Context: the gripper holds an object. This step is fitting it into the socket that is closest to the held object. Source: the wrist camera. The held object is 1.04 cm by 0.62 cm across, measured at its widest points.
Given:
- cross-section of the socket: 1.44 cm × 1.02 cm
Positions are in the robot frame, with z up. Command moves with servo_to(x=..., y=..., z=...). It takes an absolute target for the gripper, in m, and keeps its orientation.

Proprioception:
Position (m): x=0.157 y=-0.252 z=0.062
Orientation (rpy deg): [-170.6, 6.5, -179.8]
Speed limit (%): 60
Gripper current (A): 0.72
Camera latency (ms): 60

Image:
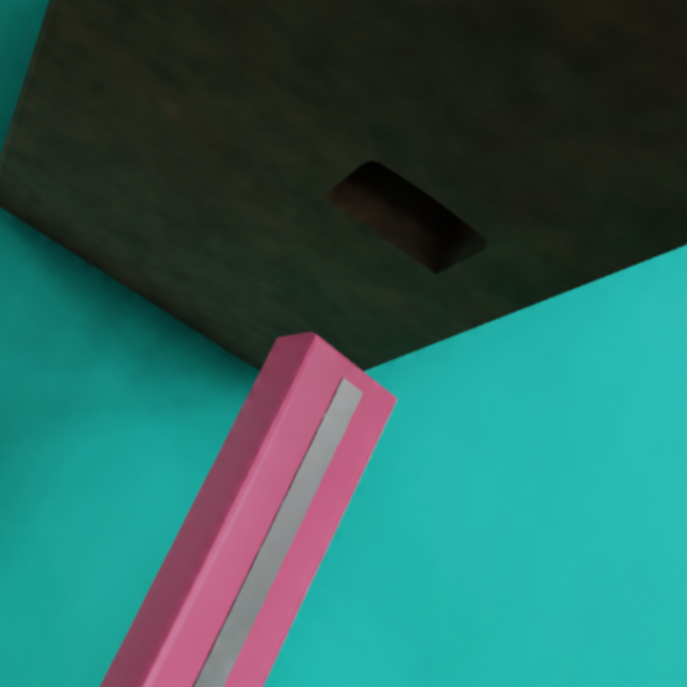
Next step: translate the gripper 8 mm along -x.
servo_to(x=0.149, y=-0.252, z=0.062)
